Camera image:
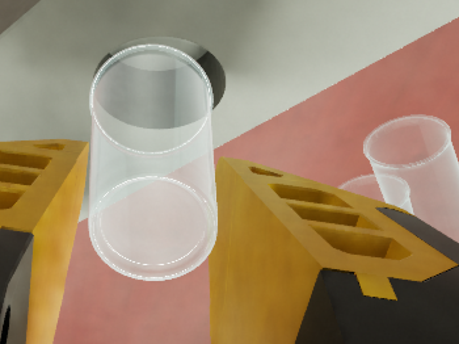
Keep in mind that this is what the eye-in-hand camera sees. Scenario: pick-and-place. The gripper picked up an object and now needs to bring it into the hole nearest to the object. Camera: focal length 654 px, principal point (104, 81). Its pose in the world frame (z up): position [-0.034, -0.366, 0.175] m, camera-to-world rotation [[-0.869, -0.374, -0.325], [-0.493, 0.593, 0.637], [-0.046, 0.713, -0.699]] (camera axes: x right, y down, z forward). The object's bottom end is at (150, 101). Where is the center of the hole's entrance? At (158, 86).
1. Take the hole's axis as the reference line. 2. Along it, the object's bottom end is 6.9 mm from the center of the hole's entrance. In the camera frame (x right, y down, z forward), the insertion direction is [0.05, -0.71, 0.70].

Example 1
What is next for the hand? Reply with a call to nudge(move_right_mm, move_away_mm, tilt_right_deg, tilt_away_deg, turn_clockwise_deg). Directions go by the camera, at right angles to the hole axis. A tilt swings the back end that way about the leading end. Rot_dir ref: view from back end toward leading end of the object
nudge(2.1, 1.5, 0, 22, 0)
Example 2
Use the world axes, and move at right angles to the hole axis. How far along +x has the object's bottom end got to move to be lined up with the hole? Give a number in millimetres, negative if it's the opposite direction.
-2.6
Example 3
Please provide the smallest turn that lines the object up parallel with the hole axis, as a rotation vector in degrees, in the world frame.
[-19, -12, 0]
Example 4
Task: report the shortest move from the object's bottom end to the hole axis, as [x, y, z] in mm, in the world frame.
[-2.6, 0.1, 0.0]
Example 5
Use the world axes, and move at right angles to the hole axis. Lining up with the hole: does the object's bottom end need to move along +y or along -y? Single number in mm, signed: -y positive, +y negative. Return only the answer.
-0.1
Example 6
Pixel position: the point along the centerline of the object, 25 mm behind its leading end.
(151, 148)
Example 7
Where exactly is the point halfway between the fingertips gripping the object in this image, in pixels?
(151, 179)
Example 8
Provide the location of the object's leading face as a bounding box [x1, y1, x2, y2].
[89, 43, 213, 155]
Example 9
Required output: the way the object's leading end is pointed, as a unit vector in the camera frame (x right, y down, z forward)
[0.06, -0.39, 0.92]
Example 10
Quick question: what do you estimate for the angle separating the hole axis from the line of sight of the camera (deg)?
46°
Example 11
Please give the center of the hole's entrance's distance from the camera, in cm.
17.5 cm
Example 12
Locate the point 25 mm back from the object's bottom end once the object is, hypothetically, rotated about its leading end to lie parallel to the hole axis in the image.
(151, 180)
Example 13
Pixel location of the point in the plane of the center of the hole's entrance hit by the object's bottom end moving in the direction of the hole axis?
(150, 82)
